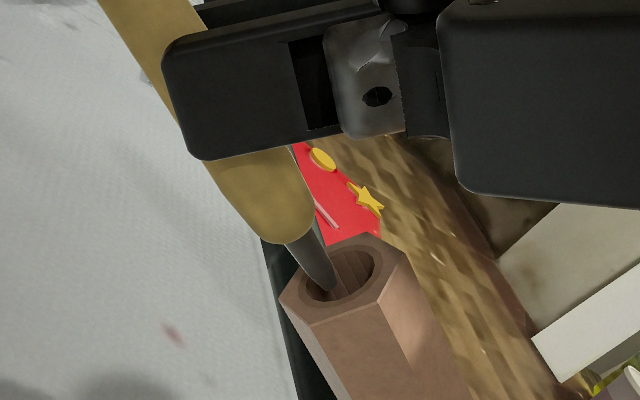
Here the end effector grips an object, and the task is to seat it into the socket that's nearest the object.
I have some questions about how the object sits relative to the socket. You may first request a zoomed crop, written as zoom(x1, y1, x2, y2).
zoom(170, 110, 450, 390)
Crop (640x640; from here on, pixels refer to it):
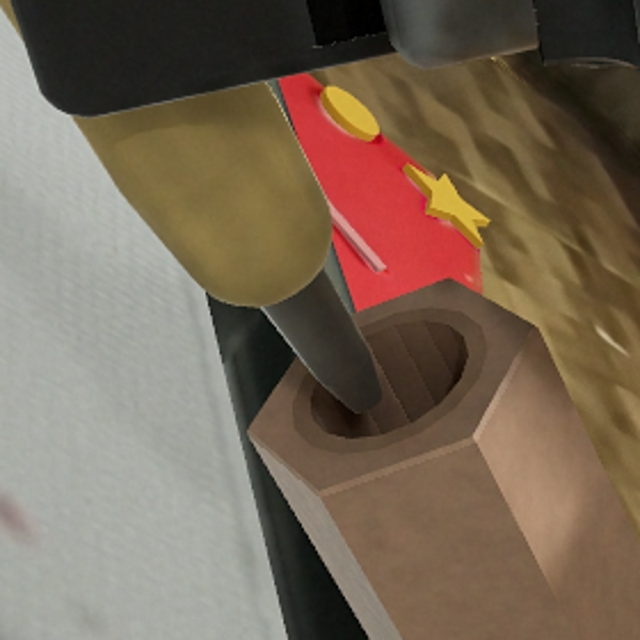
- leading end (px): (367, 400)
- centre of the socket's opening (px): (388, 377)
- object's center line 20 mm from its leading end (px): (266, 247)
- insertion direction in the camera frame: [0.40, 0.78, 0.48]
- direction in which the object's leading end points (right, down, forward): [0.47, 0.75, 0.47]
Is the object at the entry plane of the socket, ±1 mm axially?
yes
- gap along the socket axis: 0.5 mm
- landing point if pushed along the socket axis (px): (369, 404)
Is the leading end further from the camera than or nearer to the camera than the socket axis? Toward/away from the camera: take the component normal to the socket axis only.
nearer
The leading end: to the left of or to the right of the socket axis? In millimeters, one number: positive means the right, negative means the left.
-2.8
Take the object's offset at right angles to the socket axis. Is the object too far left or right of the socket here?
left
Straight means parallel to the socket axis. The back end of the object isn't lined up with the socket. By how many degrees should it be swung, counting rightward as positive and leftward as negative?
+4°
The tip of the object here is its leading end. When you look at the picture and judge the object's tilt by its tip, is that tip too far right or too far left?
The tip is too far right.
